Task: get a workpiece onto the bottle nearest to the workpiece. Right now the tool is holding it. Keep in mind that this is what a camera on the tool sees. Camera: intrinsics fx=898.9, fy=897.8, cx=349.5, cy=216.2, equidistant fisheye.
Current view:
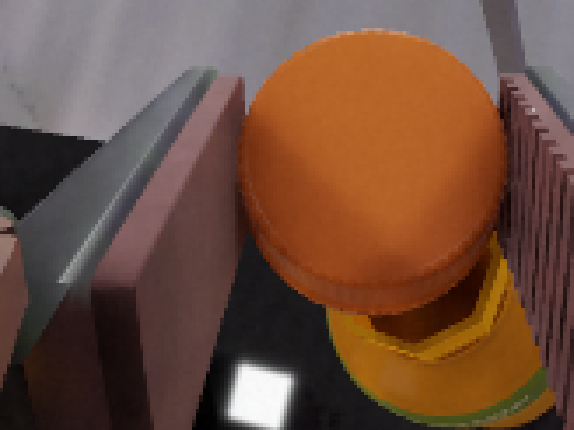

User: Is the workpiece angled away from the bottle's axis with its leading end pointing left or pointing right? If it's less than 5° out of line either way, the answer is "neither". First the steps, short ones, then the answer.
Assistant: Leading end at (372, 189)
10 mm back along its center line: (372, 168)
If it were straight, that would be at (353, 167)
The difference has a component of 18.9 px right
At about 8.4 px/mm, that's 18.9 / 8.4 = 2.2 mm
Its top leans asin(2.2 / 10) = 13° that way, so its leading end points left
Final answer: Left
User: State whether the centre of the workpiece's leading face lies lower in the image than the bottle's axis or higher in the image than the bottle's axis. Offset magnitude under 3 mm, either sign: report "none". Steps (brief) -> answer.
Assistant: Leading end at (372, 189), bottle at (410, 261)
Gap along the axis ≈ 17.7 mm
Pushed straight on, it lands at (398, 220)
Its miss has a component of 41.5 px up in the image
Scale that way ≈ 6.76 px/mm
Offset = 41.5 / 6.76 = 6.1 mm
Final answer: Higher
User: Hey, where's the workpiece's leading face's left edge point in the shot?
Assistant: (246, 190)
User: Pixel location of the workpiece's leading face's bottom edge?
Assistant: (372, 315)
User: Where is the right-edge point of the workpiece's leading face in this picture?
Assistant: (497, 188)
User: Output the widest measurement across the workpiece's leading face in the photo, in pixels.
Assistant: 251 px
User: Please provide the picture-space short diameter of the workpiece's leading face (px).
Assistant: 242 px
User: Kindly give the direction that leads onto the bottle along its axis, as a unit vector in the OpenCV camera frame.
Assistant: [0.24, 0.23, 0.94]
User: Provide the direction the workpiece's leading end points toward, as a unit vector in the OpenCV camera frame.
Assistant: [0.02, 0.22, 0.98]
